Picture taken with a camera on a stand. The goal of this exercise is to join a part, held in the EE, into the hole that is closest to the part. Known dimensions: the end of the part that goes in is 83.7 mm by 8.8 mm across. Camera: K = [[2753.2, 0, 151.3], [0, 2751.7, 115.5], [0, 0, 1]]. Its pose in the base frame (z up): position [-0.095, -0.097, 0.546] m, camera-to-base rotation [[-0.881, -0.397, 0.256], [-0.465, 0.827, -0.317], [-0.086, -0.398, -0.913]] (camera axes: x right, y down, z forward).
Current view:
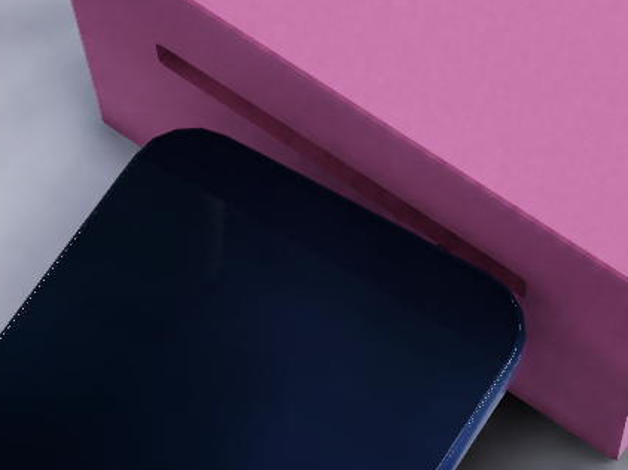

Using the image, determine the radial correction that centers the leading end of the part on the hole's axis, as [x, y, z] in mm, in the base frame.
[7.8, -1.3, 0.9]

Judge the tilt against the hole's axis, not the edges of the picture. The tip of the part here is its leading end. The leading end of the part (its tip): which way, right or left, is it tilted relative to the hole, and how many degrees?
Left, 2.1°

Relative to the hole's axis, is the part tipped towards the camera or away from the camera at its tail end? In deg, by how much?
7.1° towards

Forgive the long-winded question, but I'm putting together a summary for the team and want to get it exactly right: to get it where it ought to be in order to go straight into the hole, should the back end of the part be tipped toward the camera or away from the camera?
Away

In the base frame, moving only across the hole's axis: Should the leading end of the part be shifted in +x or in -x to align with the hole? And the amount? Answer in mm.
8 mm +x

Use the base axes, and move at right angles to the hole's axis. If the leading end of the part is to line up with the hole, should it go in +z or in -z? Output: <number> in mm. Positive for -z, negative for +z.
-1

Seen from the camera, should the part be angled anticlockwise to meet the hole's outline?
No

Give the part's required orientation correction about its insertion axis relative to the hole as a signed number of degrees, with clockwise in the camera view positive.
3.8°

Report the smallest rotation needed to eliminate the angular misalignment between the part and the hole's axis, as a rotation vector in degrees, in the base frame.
[-6, 1, -4]
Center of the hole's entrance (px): (336, 167)
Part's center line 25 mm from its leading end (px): (286, 311)
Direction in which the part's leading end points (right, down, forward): [0.55, -0.74, 0.39]
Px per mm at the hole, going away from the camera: 1.6
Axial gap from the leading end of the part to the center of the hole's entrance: 5 mm
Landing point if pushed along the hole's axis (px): (371, 191)
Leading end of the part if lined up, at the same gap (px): (322, 186)
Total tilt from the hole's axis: 7.4°
